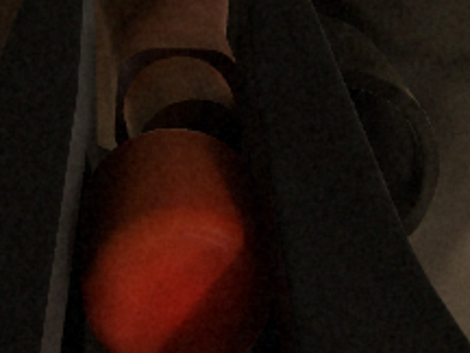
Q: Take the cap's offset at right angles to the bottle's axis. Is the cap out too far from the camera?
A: No
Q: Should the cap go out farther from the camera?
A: Yes
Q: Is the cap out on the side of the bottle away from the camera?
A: No
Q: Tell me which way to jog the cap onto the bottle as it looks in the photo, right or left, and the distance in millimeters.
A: Right, 3 millimeters
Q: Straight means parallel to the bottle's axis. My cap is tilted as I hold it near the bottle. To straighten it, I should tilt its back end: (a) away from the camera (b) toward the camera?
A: a
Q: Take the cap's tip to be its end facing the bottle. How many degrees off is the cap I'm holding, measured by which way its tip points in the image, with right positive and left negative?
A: 5.1°
